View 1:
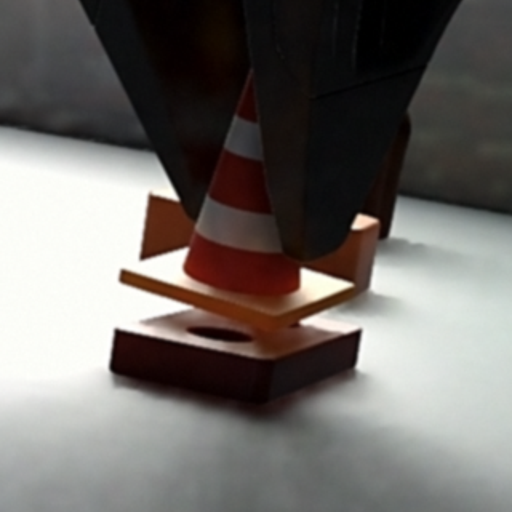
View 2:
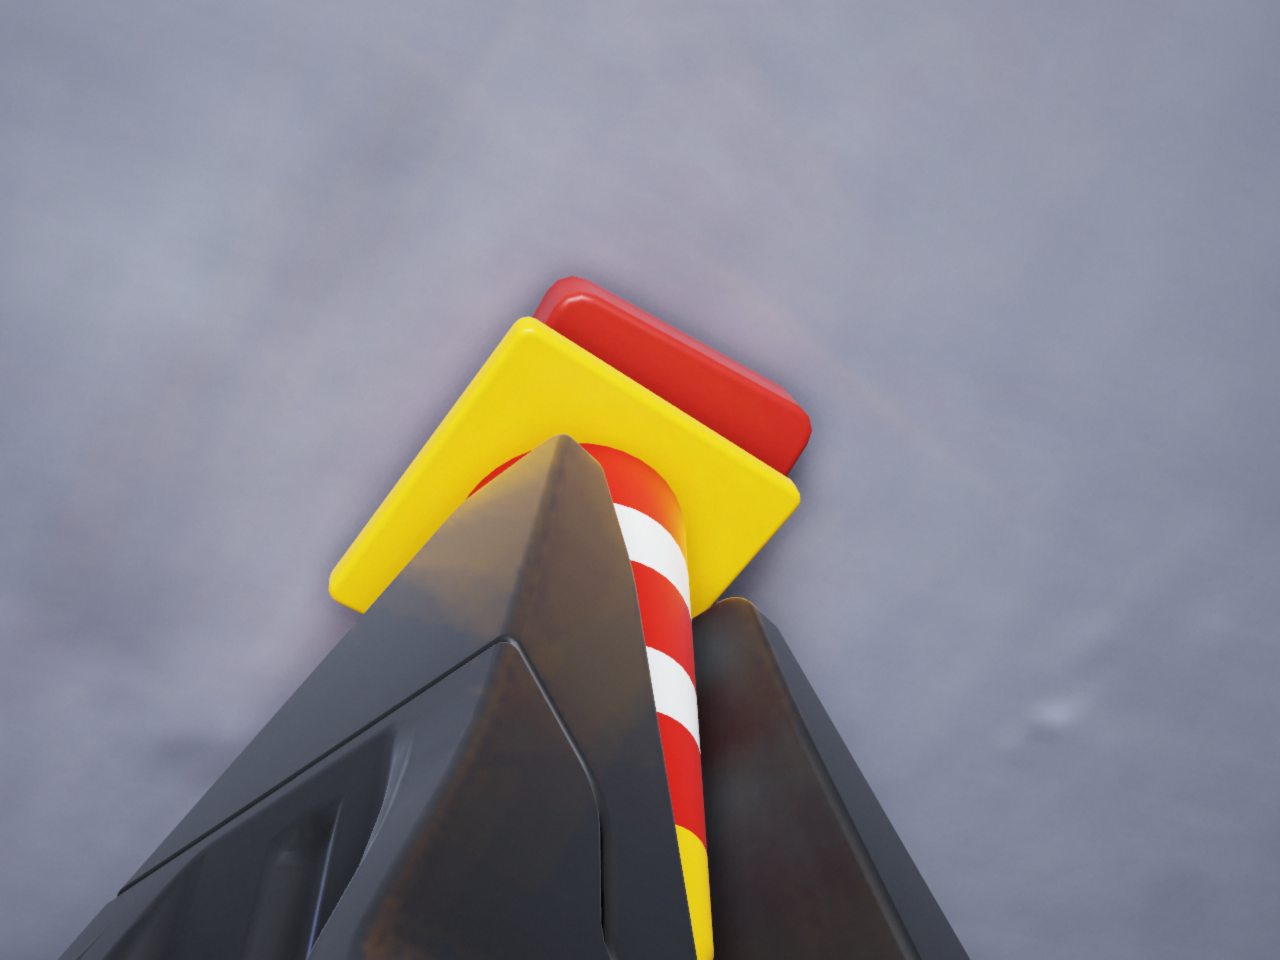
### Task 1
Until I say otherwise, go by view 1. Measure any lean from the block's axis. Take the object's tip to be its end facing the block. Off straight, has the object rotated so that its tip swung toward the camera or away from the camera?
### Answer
Away from the camera

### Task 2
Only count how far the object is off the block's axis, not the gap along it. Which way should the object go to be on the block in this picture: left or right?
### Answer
right

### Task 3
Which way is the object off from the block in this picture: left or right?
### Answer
left

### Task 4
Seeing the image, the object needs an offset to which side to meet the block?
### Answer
The right

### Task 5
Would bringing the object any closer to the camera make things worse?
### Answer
No
